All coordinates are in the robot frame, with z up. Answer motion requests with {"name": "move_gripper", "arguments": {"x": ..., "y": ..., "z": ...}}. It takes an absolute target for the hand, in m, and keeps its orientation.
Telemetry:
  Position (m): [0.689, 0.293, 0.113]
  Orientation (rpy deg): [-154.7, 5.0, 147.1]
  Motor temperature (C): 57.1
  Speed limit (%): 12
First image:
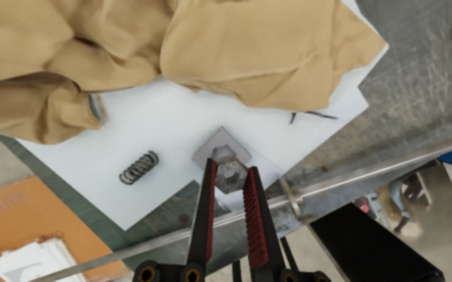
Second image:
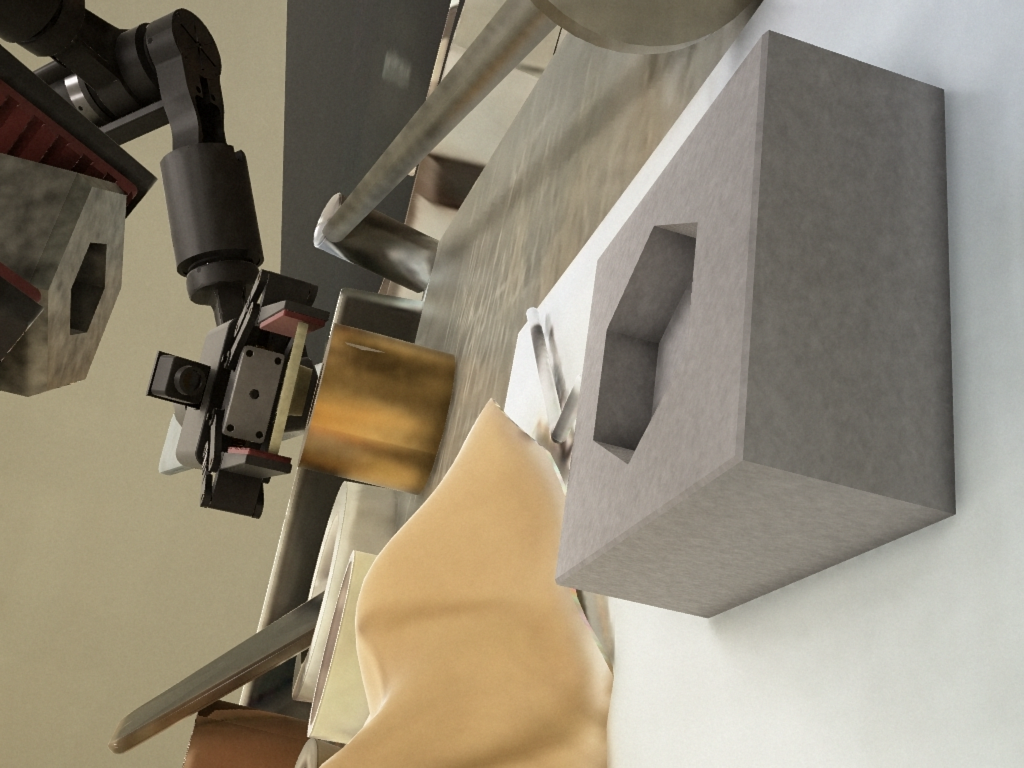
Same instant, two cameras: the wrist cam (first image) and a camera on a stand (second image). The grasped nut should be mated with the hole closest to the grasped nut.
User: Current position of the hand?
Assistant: [0.689, 0.293, 0.113]
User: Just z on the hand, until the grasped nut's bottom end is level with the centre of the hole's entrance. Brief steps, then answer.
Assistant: Now at [0.689, 0.293, 0.113]
Move by [0.000, 0.000, -0.077]
x: 0.689 + 0.000 = 0.689
y: 0.293 + 0.000 = 0.293
z: 0.113 - 0.077 = 0.036
Answer: {"name": "move_gripper", "arguments": {"x": 0.689, "y": 0.293, "z": 0.036}}
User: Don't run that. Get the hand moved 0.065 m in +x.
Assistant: {"name": "move_gripper", "arguments": {"x": 0.754, "y": 0.293, "z": 0.113}}
